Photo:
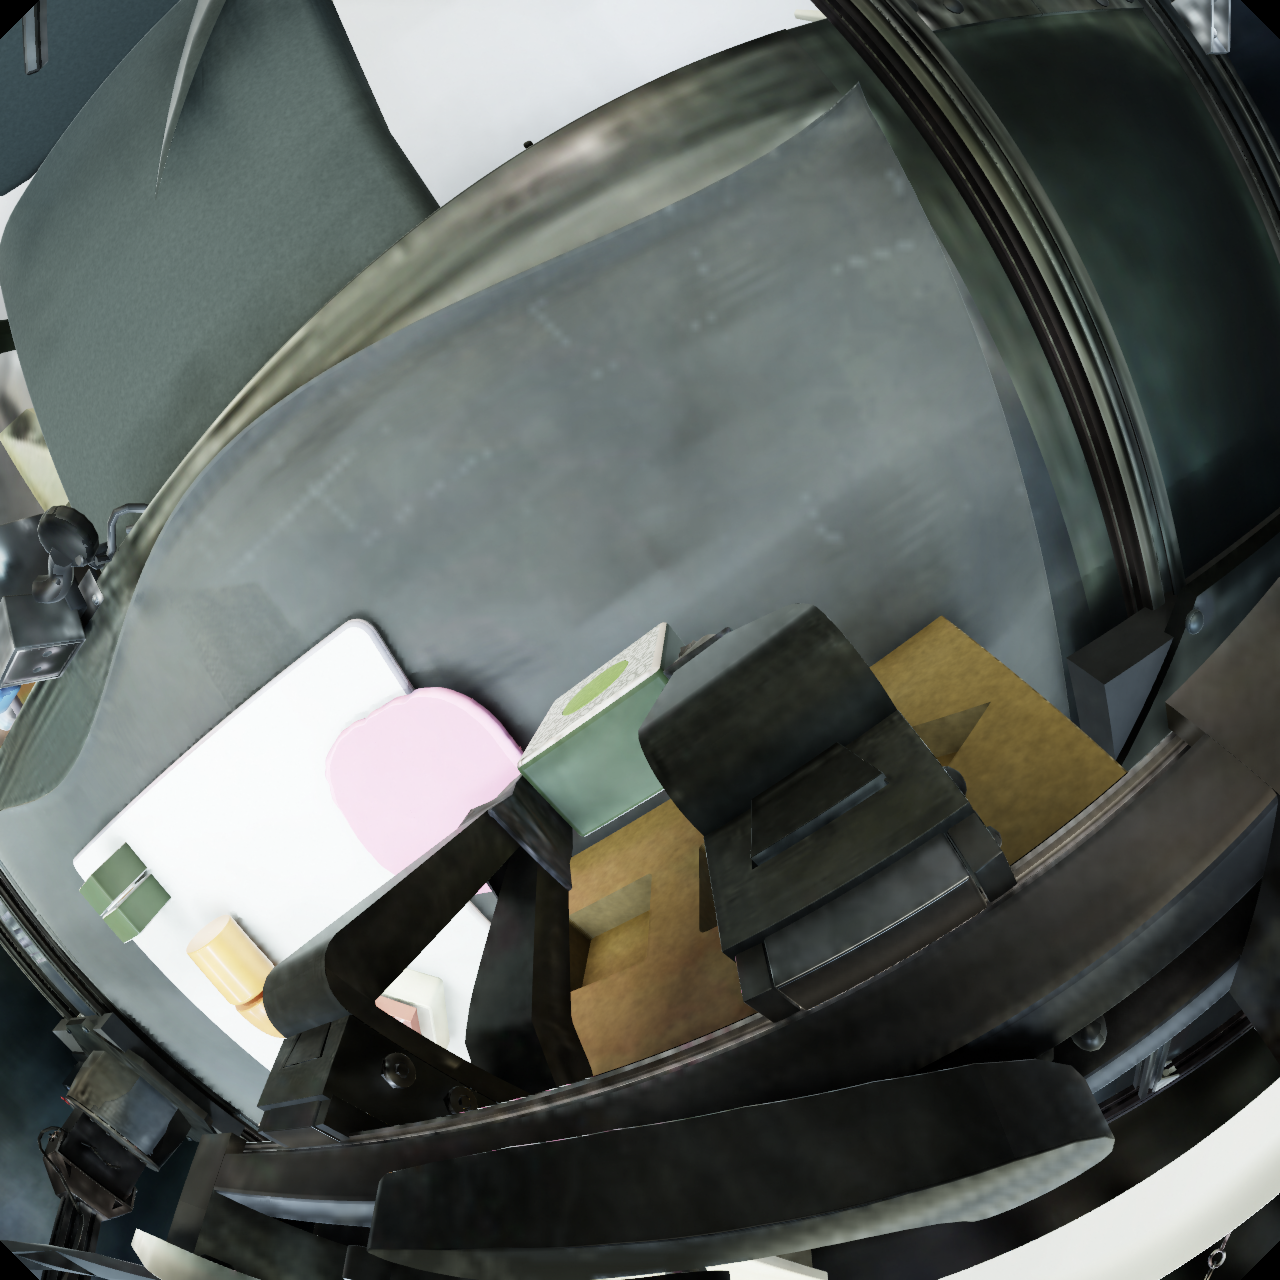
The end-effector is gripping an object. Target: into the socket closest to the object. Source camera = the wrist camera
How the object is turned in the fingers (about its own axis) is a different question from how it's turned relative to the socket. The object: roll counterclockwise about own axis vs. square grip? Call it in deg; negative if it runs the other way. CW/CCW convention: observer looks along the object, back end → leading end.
-1
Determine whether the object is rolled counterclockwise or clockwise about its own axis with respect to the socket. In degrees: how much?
0°
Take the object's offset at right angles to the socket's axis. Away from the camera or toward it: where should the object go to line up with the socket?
Away from it
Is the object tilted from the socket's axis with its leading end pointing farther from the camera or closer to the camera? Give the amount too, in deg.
Farther, 1°
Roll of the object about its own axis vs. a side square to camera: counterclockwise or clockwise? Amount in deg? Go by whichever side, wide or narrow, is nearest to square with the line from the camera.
Clockwise, 21°
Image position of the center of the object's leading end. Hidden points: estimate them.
[653, 755]
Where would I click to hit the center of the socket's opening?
[755, 855]
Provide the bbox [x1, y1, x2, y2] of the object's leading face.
[581, 678, 727, 841]
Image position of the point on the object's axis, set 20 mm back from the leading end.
[598, 691]
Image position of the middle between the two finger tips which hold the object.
[618, 714]
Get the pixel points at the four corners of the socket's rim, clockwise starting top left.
[697, 846], [804, 782], [829, 865], [699, 934]
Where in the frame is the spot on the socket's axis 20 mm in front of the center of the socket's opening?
[714, 809]
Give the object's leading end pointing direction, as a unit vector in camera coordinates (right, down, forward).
[0.61, 0.75, 0.23]
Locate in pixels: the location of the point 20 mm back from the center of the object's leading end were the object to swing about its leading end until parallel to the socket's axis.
[597, 692]
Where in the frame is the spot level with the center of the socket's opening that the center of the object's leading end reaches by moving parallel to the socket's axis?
[762, 874]
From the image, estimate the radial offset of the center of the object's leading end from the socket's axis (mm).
9 mm
